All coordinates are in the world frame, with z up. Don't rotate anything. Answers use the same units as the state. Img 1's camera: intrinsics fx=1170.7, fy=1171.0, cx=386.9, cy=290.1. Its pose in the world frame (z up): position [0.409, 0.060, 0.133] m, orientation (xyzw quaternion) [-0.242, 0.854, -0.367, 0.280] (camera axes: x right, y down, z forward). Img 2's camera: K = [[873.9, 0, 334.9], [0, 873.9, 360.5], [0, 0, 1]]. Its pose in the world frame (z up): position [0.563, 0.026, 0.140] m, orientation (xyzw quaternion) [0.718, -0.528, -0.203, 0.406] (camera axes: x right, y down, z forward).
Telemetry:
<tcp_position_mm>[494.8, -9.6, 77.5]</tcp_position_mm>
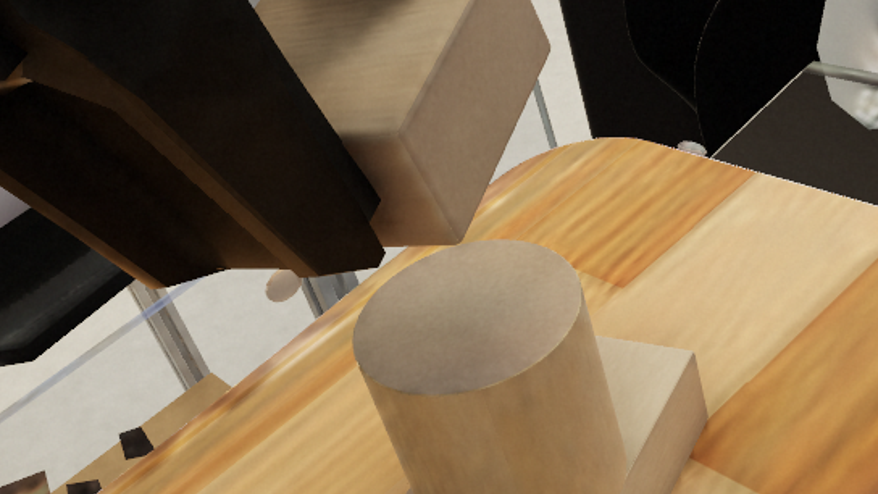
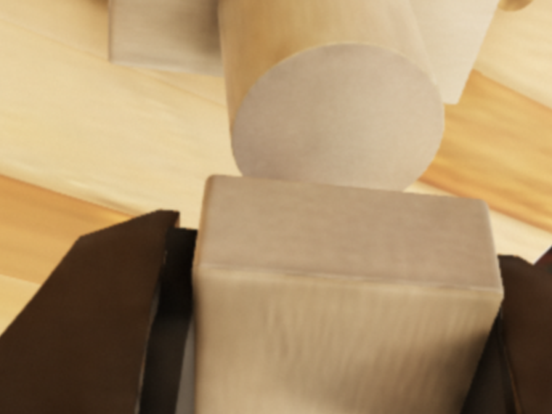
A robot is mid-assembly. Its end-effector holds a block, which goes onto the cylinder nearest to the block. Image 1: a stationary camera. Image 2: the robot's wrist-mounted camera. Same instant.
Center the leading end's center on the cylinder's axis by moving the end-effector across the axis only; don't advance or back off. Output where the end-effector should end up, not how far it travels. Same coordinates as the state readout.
[496.3, -13.8, 77.5]

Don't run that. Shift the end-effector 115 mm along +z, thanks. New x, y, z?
[494.8, -9.6, 192.5]
